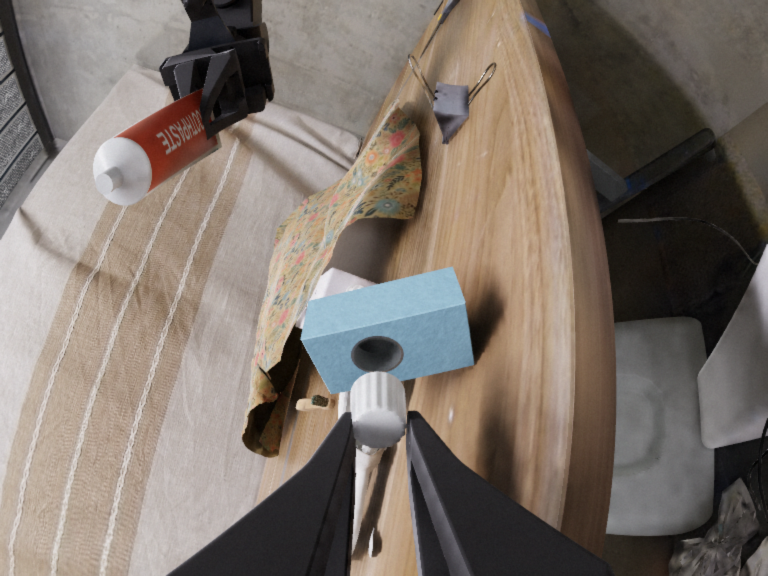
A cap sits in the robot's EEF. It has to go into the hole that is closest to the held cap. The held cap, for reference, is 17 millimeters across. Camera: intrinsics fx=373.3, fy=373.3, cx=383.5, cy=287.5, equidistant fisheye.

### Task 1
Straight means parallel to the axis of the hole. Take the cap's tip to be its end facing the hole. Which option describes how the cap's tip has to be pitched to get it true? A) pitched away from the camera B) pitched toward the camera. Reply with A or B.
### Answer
B
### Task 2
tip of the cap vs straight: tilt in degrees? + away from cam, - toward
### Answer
+17.3°
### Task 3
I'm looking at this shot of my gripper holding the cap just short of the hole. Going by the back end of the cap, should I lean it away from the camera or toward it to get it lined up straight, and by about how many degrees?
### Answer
Away from the camera, 17.3°
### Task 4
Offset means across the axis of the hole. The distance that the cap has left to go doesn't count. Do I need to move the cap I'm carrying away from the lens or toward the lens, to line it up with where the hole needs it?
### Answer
I need to move it away from the lens.
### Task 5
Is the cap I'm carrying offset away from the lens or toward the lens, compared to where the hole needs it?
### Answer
It's offset toward the lens.
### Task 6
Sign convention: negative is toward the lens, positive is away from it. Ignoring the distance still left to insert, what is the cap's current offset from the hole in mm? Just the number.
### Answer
-10
